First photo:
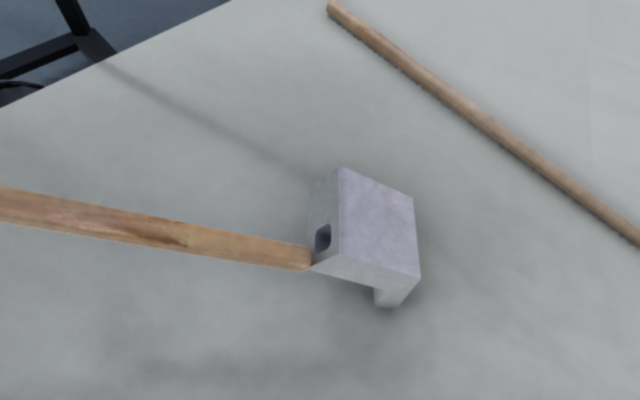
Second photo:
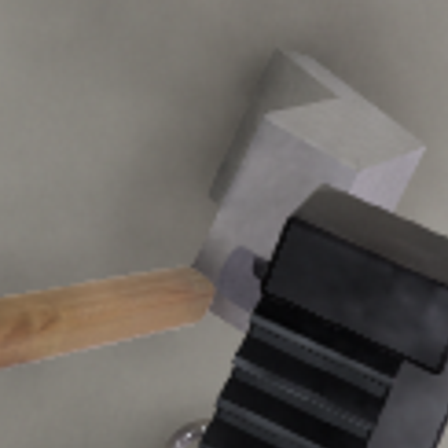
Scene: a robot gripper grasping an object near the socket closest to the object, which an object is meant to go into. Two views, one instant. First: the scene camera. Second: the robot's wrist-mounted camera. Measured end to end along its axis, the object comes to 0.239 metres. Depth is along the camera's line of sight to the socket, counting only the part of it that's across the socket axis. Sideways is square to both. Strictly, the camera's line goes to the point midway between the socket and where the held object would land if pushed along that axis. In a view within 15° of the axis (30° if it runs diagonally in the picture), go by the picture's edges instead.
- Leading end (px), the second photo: (196, 293)
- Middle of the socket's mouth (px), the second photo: (247, 280)
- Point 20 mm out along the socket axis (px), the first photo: (267, 220)

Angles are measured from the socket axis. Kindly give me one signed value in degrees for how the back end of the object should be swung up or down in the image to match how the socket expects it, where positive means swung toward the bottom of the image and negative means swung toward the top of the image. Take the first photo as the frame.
-5°

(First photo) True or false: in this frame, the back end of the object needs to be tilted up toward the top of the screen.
True
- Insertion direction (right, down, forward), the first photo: [0.80, 0.31, 0.51]
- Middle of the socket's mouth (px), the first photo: (322, 238)
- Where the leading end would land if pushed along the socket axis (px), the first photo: (311, 261)
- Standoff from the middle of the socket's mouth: 1.1 mm
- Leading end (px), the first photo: (308, 260)
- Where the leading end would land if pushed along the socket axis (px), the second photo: (199, 291)

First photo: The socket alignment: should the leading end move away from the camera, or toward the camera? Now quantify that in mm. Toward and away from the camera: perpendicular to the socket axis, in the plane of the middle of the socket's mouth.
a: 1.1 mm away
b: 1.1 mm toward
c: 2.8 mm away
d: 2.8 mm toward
d

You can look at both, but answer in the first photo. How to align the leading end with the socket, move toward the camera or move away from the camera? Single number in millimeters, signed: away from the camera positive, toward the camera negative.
-2.8
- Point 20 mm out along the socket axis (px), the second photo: (191, 307)

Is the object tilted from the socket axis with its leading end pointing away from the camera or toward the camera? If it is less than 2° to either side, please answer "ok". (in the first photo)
Toward
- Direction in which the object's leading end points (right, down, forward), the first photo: [0.89, 0.22, 0.39]
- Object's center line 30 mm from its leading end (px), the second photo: (73, 318)
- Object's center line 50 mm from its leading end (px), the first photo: (140, 229)

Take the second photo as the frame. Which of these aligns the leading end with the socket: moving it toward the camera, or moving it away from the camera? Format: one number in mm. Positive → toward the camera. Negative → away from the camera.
8.2

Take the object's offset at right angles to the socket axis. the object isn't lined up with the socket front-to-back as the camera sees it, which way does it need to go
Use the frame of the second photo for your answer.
forward, toward the camera
